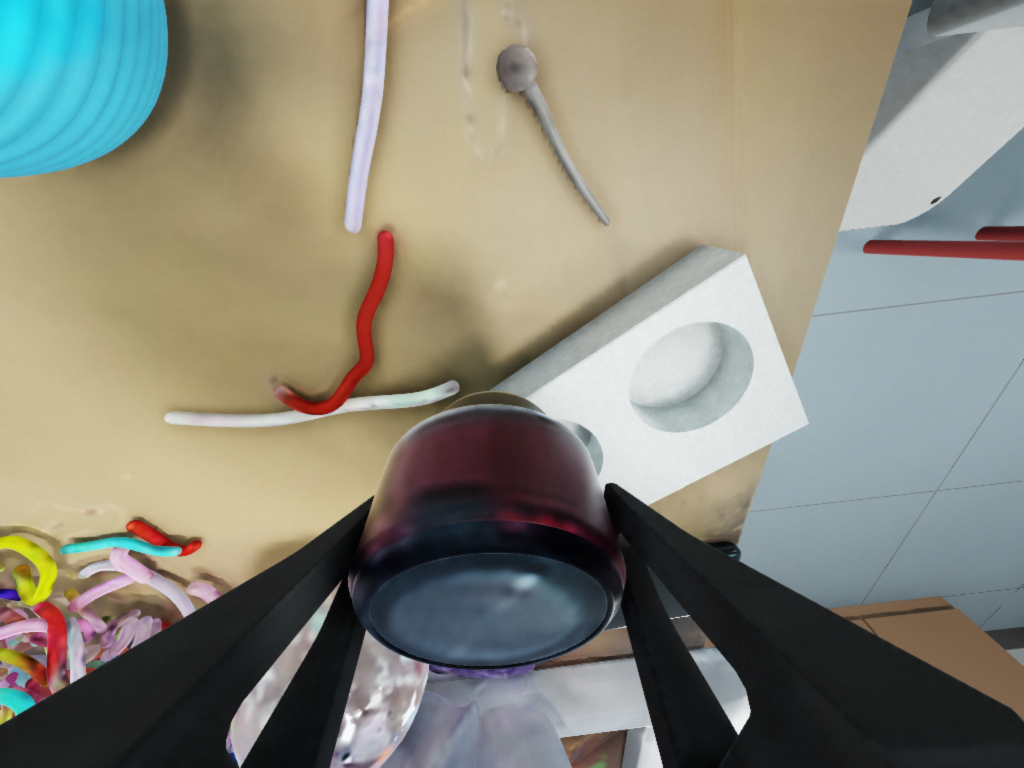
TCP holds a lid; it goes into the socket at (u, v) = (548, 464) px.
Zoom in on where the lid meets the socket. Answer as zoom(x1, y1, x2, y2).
zoom(240, 250, 730, 740)
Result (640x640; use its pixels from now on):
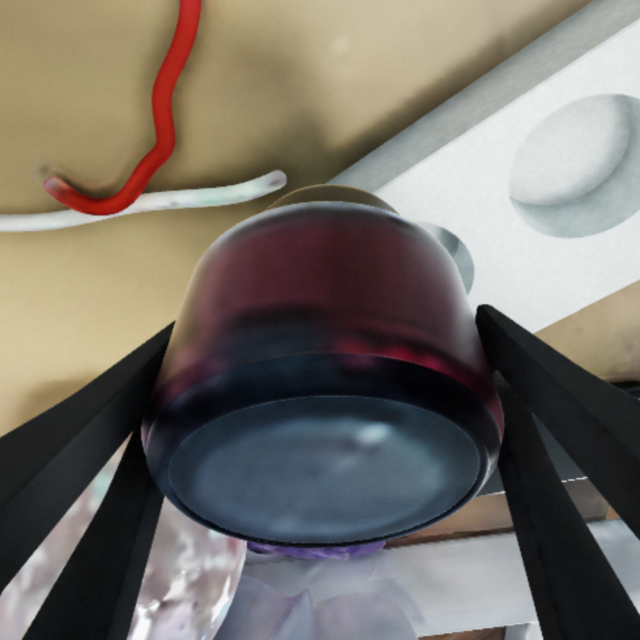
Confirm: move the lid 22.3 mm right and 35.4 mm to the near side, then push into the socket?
No. That move goes the wrong way. Swing the lid's rear end 4° to the near side, pivoting on its leading end. Shift the lid 22.3 mm right and 35.4 mm to the far side. Then push it straight in.
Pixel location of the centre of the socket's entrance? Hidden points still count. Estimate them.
(402, 280)
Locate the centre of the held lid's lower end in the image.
(331, 244)
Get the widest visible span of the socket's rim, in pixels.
144
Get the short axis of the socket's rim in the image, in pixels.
111
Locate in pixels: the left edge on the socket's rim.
(330, 289)
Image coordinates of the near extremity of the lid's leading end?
(320, 181)
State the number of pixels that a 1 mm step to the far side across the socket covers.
2.0
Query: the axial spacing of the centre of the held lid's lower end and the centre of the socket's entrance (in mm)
19.5
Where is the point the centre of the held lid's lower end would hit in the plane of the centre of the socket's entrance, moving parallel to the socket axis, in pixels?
(331, 209)
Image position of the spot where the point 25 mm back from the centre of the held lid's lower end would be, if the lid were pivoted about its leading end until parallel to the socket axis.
(332, 304)
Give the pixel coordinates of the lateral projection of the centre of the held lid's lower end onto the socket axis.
(410, 319)
